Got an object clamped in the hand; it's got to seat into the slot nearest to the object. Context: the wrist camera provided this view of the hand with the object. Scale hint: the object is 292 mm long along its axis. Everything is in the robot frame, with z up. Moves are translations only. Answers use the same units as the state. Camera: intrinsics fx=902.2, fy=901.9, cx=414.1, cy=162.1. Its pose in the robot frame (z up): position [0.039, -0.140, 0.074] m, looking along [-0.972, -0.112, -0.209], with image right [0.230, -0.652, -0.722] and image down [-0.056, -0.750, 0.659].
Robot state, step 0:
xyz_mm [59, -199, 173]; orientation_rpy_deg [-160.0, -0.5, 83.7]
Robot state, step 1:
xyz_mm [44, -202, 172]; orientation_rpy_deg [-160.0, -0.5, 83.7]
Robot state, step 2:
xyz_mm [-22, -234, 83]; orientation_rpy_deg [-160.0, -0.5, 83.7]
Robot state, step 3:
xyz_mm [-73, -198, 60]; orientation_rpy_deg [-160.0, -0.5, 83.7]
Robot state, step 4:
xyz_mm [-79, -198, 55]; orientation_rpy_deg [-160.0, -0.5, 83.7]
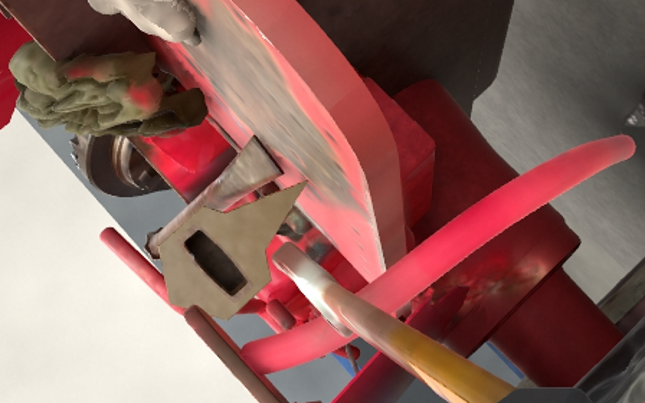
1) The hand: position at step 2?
[-22, -234, 83]
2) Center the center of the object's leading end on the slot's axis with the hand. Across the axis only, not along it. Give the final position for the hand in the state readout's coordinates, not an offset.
[-79, -184, 77]
